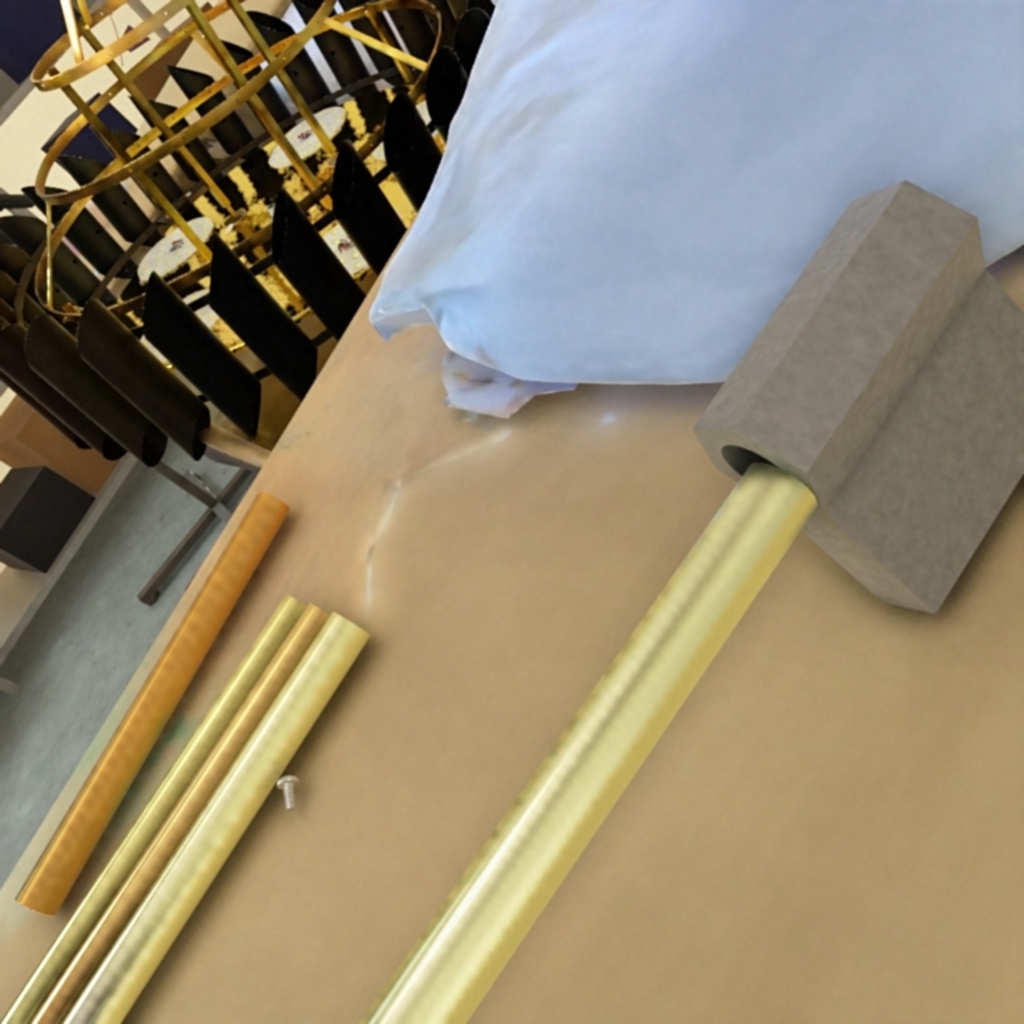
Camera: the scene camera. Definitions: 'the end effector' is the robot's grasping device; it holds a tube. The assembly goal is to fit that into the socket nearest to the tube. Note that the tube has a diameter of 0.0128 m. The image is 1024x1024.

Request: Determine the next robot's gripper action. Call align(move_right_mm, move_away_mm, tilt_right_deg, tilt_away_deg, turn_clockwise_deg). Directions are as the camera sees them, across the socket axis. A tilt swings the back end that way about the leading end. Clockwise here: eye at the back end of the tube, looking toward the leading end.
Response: align(-4.9, 1.7, 1, 1, 0)
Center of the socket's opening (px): x=757, y=470
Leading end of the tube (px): x=782, y=486
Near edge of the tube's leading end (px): x=791, y=475
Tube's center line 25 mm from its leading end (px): x=699, y=606
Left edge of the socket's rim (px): x=721, y=448
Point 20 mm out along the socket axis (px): x=693, y=565
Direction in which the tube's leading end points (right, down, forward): [0.59, -0.79, 0.17]
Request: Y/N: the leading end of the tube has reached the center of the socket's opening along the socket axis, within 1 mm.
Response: Yes
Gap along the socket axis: 0.0006 m
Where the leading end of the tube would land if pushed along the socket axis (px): x=784, y=483
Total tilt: 2°
